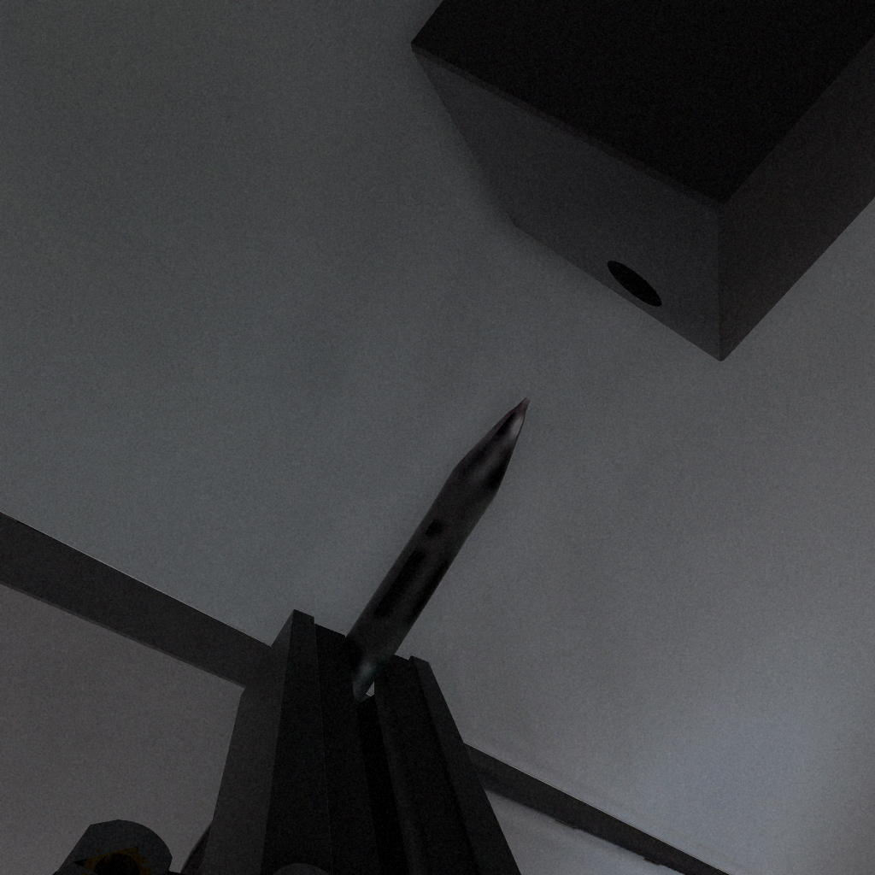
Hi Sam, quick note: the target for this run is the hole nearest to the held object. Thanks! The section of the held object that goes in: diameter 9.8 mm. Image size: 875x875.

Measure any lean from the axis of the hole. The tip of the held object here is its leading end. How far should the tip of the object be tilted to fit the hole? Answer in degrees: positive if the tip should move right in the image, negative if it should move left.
+9°
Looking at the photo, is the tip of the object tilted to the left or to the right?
To the left.
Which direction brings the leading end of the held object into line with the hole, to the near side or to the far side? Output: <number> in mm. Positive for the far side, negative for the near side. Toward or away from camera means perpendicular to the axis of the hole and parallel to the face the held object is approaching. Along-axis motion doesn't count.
-3.0
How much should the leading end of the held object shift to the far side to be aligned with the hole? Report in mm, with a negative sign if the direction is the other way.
-3.0
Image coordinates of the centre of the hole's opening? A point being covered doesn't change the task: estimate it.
[634, 283]
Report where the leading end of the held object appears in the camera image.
[528, 398]
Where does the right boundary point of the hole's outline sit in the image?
[660, 306]
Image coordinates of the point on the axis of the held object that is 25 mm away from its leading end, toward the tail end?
[459, 505]
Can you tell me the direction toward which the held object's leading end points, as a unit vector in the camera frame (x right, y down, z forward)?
[0.53, -0.84, -0.12]
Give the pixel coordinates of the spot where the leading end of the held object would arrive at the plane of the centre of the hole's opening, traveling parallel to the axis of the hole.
[628, 284]
